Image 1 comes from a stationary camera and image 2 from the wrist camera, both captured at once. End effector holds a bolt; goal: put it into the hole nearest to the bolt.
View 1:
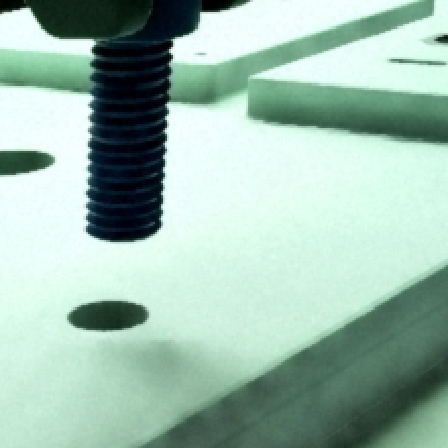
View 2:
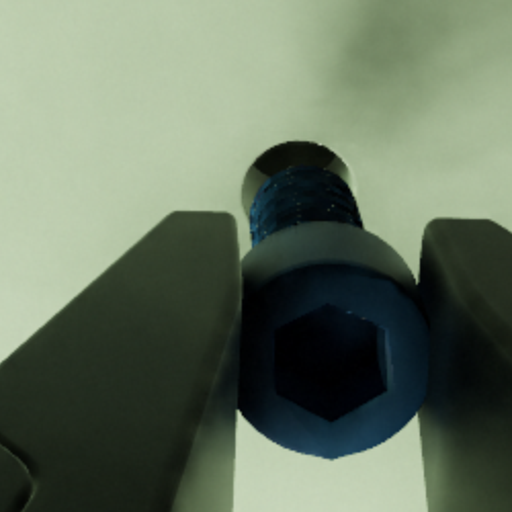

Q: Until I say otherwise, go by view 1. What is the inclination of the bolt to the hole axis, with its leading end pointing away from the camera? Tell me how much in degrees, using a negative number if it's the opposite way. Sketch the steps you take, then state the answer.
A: If it were straight, the bolt would be seen about 73° from end-on
It's seen about 70° from end-on
Its back end leans 73 - 70 = 3° closer to the camera, so its leading end points farther from the camera
Final answer: 3
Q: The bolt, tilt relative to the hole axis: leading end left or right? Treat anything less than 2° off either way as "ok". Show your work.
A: Leading end at [123, 230]
10 mm back along its center line: [127, 136]
If it were straight, that would be at [121, 134]
The difference has a component of 6.1 px right
At about 9.82 px/mm, that's 6.1 / 9.82 = 0.6 mm
Its back end leans asin(0.6 / 10) = 3° that way, so its leading end points left
Final answer: left
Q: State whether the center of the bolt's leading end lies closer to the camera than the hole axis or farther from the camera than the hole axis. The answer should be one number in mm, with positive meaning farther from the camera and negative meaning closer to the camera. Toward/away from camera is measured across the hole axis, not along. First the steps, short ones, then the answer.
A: View 1: leading end at [123, 230], hole at [107, 314]
View 2: leading end at [303, 214], hole at [298, 194]
Let g be the gap along the axis, d the offset away from view 1's camera, and s the offset to the right in view 1
s ≈ 1.9 mm
In view 1 it looks 8.8 mm out along the axis: 0.93 g + 0.36 d = 8.8
In view 2 it looks 0.2 mm across the axis (right is positive): -0.82 d - 0.57 s = 0.2
Solving: g = 10.1 mm, d = -1.6 mm
Final answer: -1.6
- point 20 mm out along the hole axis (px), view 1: [102, 132]
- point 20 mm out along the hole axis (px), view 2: [311, 302]
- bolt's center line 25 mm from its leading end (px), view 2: [324, 342]
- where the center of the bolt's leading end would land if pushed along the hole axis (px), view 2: [297, 166]
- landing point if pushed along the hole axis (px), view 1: [124, 319]
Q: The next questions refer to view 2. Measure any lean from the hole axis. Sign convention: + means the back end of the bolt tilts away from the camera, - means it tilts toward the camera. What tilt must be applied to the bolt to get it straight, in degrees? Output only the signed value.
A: +5
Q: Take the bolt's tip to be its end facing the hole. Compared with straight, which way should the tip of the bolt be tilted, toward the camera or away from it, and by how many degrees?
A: Toward the camera, 5°
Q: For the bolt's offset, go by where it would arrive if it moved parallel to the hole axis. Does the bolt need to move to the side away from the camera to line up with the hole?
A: Yes
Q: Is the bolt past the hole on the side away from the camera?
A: No
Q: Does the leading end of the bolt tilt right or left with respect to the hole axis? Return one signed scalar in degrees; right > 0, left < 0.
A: -1
